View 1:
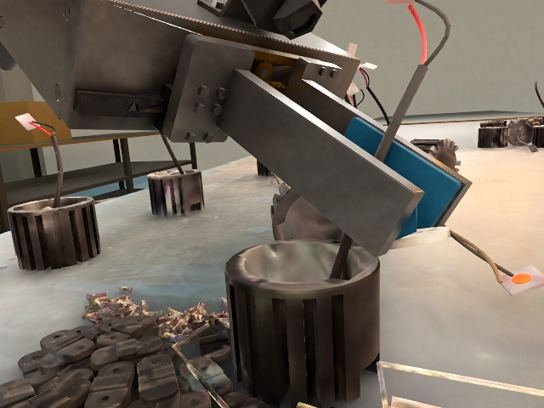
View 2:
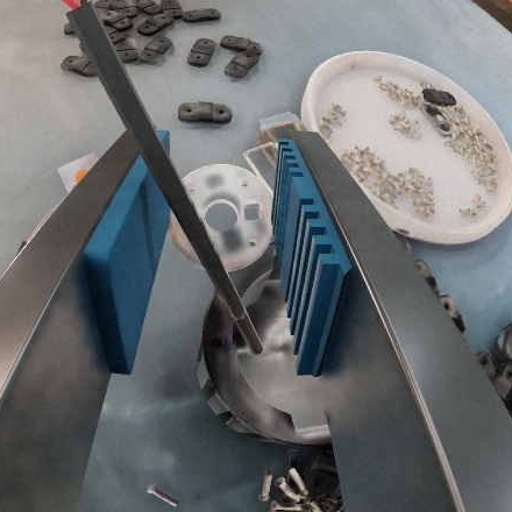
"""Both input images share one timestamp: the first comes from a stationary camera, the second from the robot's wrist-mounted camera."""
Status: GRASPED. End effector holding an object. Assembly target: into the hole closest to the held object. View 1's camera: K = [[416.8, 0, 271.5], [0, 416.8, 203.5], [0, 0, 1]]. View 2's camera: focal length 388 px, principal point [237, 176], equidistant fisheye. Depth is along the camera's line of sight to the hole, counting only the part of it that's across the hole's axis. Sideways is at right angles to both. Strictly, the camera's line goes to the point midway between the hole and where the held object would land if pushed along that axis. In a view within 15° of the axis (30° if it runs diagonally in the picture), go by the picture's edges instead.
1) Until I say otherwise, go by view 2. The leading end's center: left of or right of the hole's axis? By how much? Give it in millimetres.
Left, 32.1 mm
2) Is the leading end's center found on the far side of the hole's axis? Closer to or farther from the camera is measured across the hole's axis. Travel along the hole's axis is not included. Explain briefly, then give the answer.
View 2: leading end at [221, 218], hole at [316, 335]
View 1: leading end at [408, 242], hole at [300, 259]
Let g be the gap along the axis, d the offset away from view 2's camera, and s the offset to the right in view 2
s ≈ -32.1 mm
In view 2 it looks -1.1 mm out along the axis: 0.39 g + 0.82 d + 0.42 s = -1.1
In view 1 it looks 4.1 mm out along the axis: 0.94 g - 0.32 d - 0.12 s = 4.1
Solving: g = 4.7 mm, d = 12.9 mm
Final answer: Yes
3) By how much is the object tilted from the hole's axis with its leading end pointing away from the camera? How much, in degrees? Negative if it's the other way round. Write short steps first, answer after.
If it were straight, the object would be seen about 31° from end-on
It's seen about 16° from end-on
Its tail end leans 31 - 16 = 15° towards the camera, so its leading end points away from the camera
Final answer: 15
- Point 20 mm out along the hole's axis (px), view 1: [297, 200]
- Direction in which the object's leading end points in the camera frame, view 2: [-0.04, 0.37, 0.93]
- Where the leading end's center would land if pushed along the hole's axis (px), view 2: [219, 227]
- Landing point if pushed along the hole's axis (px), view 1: [408, 256]
